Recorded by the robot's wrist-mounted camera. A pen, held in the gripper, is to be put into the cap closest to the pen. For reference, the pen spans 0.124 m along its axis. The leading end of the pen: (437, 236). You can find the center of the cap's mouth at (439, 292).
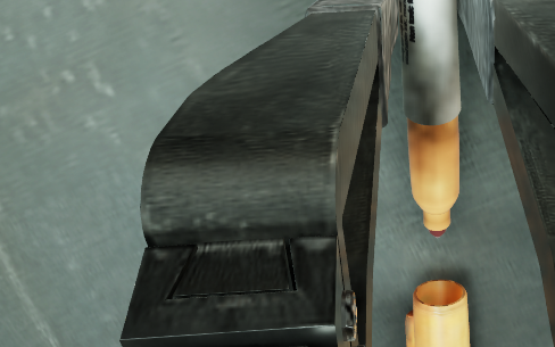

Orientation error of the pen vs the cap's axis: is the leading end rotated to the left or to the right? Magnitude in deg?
0°

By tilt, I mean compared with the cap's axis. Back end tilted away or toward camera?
toward
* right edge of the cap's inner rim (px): (462, 291)
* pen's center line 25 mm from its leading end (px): (434, 152)
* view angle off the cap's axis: 60°
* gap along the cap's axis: 14.5 mm
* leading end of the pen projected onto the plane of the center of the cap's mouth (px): (440, 293)
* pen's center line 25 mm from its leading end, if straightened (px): (432, 136)
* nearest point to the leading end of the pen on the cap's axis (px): (436, 236)
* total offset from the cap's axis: 0.3 mm
